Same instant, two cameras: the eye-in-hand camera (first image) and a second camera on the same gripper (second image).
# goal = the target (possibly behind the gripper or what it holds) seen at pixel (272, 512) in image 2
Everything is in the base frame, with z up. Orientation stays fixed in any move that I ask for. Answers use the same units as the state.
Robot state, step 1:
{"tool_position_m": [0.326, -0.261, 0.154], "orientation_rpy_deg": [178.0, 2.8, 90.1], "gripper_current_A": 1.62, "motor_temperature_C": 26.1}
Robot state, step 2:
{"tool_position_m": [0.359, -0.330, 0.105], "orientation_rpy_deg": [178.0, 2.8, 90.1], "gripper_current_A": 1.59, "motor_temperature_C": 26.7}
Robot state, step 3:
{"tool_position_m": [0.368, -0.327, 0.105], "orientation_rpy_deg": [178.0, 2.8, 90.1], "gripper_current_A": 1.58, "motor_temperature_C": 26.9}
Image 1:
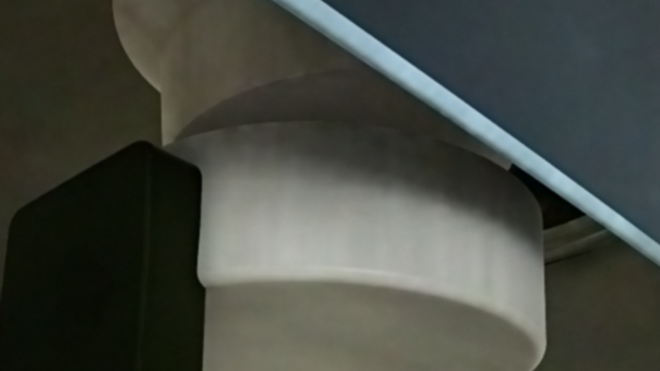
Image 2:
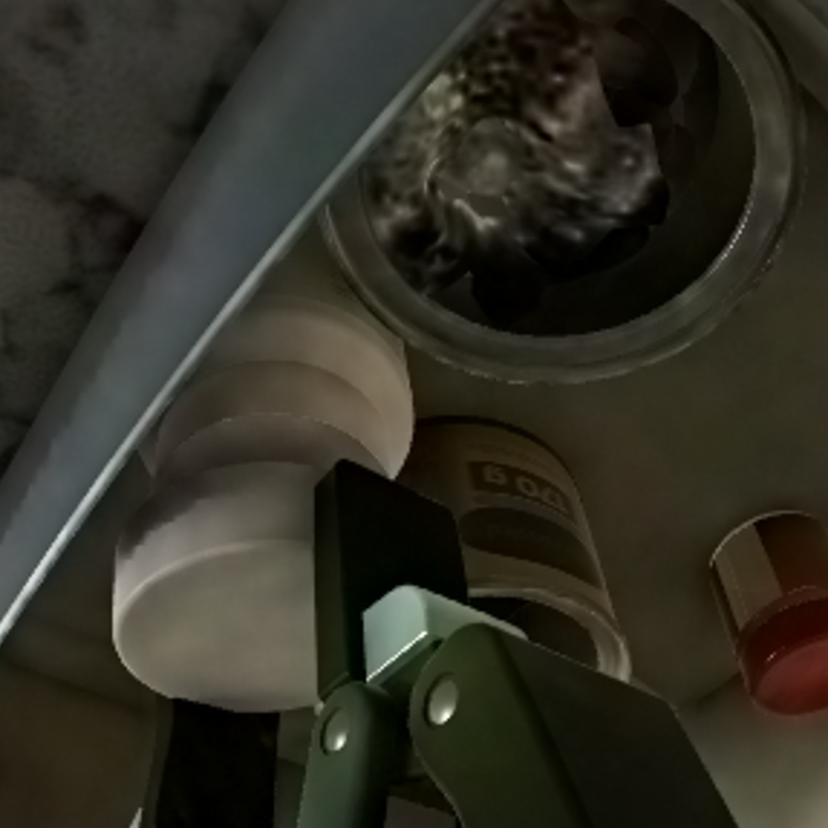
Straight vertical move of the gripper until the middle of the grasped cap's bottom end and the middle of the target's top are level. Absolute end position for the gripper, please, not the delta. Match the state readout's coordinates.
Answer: [0.368, -0.327, 0.097]
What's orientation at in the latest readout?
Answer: [178.0, 2.8, 90.1]
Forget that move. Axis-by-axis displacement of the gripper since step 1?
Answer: [0.042, -0.066, -0.049]
